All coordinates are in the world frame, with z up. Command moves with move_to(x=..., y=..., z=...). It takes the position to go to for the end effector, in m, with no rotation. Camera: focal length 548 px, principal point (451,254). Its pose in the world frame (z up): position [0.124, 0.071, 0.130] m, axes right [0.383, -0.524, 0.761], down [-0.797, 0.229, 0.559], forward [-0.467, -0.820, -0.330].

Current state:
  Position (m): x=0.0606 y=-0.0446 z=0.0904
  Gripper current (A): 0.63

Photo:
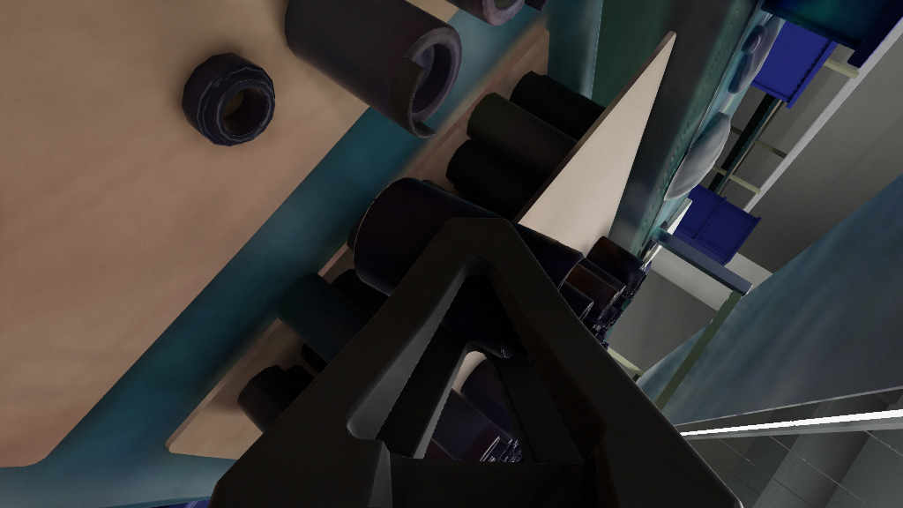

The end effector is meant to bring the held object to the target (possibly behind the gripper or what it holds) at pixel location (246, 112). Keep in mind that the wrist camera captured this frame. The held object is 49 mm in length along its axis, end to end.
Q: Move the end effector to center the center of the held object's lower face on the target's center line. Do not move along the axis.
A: move_to(x=0.0682, y=-0.0363, z=0.0904)
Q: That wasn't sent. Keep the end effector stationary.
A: move_to(x=0.0606, y=-0.0446, z=0.0904)
